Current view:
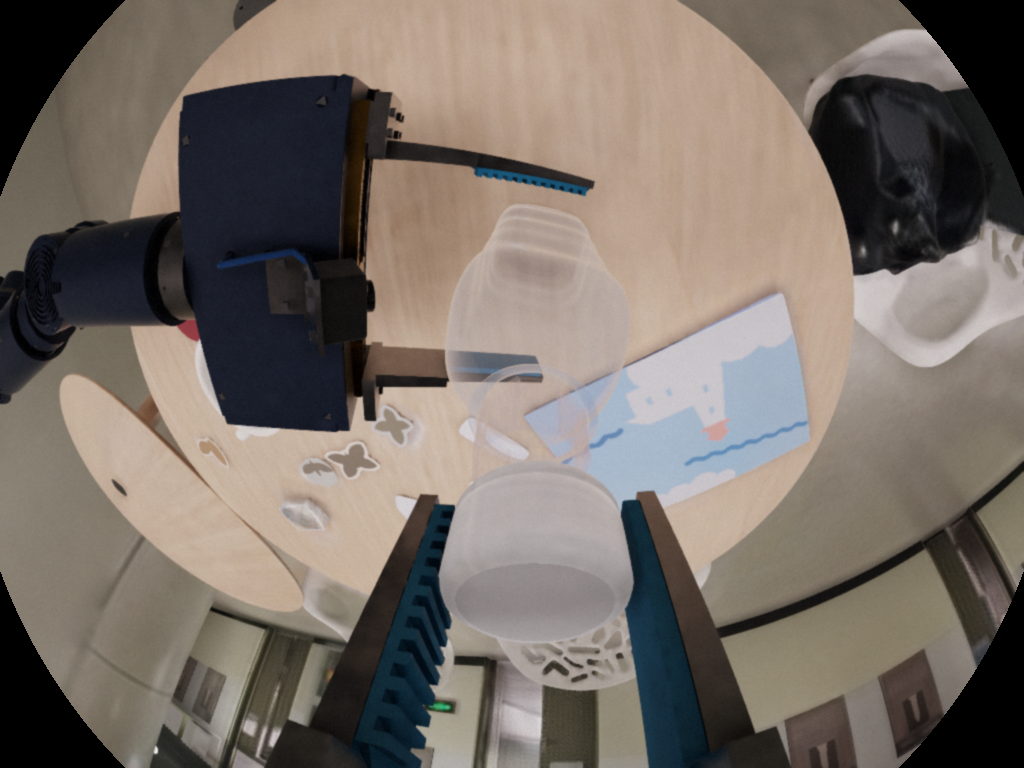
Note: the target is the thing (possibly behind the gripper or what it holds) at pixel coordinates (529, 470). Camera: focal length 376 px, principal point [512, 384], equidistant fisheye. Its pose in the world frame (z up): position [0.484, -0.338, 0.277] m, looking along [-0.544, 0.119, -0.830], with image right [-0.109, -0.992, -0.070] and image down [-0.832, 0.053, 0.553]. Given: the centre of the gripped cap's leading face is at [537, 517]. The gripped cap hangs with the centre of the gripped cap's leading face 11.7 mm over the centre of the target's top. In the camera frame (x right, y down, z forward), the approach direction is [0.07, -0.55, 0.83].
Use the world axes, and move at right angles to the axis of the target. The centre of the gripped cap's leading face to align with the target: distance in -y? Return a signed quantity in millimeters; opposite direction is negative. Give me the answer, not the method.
-1.8
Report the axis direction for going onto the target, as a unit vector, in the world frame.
[0.00, 0.00, -1.00]
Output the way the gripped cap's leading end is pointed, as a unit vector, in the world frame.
[-0.14, 0.02, -0.99]
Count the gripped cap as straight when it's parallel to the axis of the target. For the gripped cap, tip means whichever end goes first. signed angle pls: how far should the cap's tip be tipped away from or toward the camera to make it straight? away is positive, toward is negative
-8°
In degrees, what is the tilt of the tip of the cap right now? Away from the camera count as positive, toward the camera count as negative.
+8°
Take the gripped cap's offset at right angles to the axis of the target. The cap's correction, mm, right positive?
-2.0 mm
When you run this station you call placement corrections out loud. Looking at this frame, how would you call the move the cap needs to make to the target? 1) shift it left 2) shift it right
1
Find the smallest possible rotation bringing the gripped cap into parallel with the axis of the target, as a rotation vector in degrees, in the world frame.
[-1, -8, 0]
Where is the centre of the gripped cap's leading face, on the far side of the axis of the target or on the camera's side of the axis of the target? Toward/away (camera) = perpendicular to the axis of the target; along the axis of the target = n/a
far side
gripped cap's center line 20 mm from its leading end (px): [535, 600]
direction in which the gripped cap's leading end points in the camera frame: [0.06, -0.43, 0.90]
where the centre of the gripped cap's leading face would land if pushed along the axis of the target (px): [538, 475]
